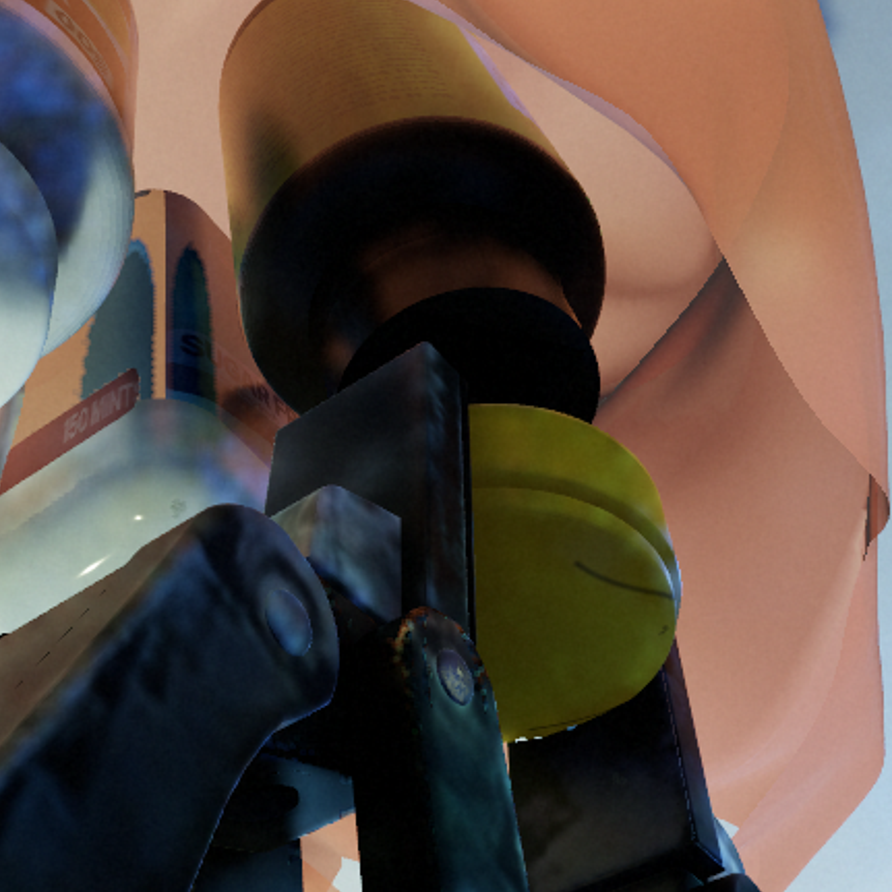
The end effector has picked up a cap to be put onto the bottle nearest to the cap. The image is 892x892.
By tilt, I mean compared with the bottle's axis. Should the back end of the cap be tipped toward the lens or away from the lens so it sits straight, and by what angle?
Toward the lens, 2°
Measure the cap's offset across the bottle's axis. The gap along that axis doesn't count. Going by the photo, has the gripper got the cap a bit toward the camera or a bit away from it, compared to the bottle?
A bit away from the camera, 11.7 mm.
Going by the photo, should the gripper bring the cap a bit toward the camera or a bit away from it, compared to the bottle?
A bit toward the camera, 11.7 mm.
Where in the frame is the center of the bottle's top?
[469, 406]
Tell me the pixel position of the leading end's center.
[490, 535]
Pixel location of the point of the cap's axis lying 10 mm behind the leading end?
[492, 603]
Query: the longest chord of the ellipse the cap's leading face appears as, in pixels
348
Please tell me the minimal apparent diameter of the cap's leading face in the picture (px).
241
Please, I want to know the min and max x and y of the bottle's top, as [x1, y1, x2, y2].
[334, 286, 599, 514]
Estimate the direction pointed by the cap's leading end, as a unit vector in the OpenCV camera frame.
[-0.03, -0.62, 0.79]
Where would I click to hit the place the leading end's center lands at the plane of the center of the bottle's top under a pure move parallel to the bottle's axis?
[473, 487]
